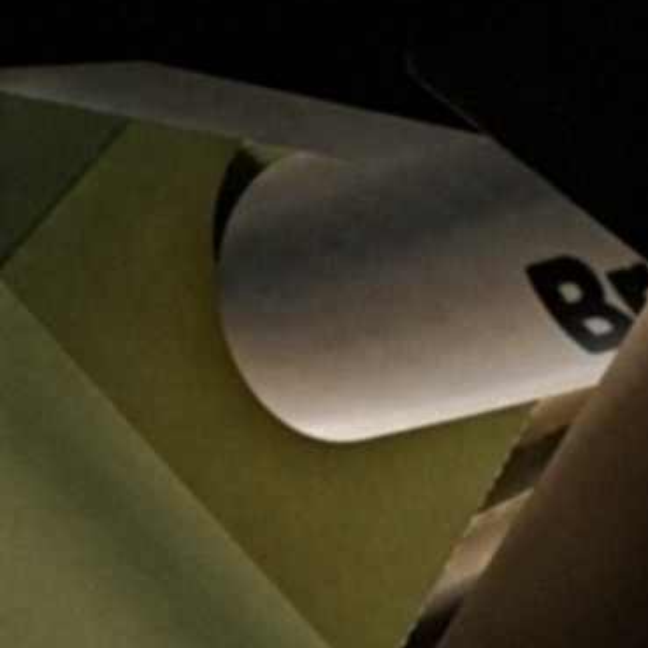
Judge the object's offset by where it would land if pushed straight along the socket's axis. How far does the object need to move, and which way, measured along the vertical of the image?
2.8 mm toward the top

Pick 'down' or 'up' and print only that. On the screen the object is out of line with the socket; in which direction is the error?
down

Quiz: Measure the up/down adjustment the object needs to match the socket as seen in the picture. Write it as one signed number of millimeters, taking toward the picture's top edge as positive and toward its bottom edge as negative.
+2.8 mm

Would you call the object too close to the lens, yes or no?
Yes

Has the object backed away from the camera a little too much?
No
